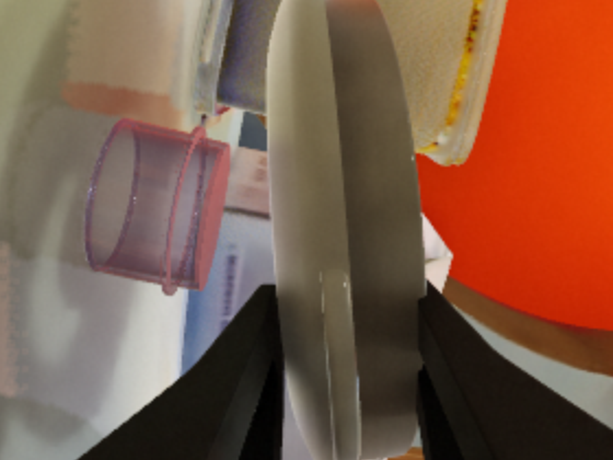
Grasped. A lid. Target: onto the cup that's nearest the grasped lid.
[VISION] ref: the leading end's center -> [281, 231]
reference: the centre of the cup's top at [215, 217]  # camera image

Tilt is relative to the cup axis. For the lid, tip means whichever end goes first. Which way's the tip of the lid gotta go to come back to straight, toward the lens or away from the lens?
Toward
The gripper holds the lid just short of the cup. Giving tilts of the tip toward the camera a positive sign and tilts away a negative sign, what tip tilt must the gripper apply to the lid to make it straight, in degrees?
+3°
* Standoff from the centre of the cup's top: 18.0 mm
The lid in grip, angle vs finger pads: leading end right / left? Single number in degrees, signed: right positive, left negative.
-85
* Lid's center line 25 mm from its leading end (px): [372, 225]
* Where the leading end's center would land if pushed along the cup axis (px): [216, 219]
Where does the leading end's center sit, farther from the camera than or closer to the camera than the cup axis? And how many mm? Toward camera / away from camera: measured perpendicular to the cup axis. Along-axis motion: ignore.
Hard to tell from this view: somewhere between 1.0 mm closer and 24.0 mm farther. A closer look or another angle would help.
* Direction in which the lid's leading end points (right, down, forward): [-0.99, 0.06, -0.09]
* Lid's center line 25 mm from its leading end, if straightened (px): [370, 247]
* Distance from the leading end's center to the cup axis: 3.9 mm
